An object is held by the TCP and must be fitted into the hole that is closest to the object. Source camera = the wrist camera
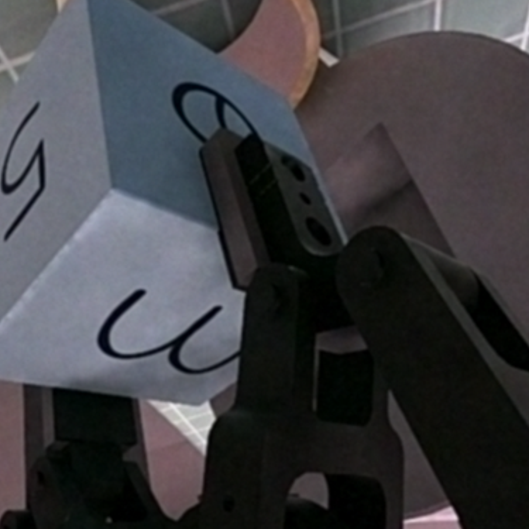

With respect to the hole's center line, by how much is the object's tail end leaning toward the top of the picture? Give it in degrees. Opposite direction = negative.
0.9
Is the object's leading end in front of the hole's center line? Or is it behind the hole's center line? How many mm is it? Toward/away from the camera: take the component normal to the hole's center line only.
Behind, 2.7 mm
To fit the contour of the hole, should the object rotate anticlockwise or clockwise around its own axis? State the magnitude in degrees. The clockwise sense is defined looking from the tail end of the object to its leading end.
Clockwise, 0.2 degrees
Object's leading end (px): (244, 250)
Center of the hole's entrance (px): (343, 261)
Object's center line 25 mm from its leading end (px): (177, 225)
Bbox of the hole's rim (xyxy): [252, 120, 478, 405]
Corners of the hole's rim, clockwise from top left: (252, 237), (381, 120), (478, 297), (304, 405)
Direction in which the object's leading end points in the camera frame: [0.75, 0.25, 0.62]
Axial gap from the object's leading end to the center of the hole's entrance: 38.8 mm
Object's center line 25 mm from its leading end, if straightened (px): (176, 226)
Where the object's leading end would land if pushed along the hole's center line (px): (329, 279)
